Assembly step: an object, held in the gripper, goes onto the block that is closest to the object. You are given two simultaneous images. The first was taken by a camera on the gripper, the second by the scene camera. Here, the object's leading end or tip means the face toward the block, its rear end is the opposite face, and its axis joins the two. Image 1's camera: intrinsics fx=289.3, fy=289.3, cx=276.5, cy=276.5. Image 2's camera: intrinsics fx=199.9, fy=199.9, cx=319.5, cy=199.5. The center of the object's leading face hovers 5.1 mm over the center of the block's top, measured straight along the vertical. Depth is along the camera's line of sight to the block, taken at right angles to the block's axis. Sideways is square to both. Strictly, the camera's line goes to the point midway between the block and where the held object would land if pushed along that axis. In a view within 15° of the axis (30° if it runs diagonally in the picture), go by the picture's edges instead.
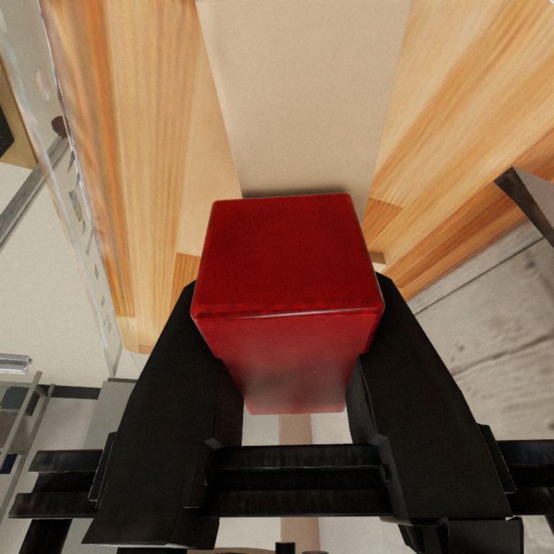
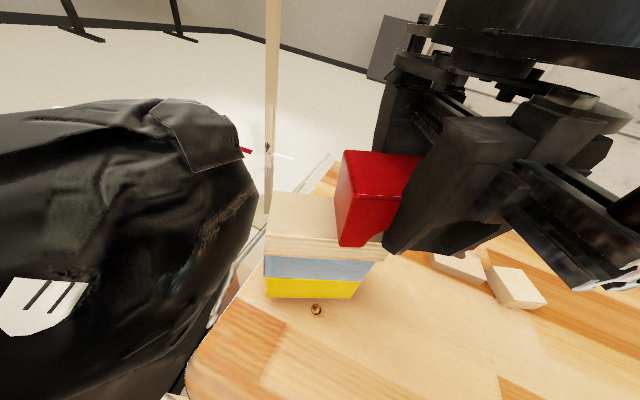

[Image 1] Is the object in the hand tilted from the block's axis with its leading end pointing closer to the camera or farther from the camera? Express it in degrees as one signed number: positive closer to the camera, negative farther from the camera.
-5
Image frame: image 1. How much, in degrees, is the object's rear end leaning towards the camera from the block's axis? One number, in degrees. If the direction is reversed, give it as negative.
5
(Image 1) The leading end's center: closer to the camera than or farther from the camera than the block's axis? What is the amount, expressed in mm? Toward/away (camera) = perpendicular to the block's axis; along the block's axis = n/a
farther, 31 mm
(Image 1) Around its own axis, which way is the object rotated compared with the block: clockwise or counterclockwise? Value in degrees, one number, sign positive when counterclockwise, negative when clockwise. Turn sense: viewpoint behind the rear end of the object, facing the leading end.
-1
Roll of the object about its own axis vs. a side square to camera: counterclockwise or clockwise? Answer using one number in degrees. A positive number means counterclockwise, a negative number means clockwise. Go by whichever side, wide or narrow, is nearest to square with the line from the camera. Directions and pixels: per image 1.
2
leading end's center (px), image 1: [287, 280]
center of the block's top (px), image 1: [305, 180]
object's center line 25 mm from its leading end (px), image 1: [290, 362]
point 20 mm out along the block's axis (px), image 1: [313, 254]
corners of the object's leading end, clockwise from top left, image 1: [211, 197], [351, 187], [331, 329], [252, 332]
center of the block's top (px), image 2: [331, 215]
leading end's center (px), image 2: [397, 223]
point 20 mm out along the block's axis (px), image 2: [341, 184]
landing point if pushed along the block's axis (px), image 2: [392, 230]
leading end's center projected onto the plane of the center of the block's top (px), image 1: [287, 266]
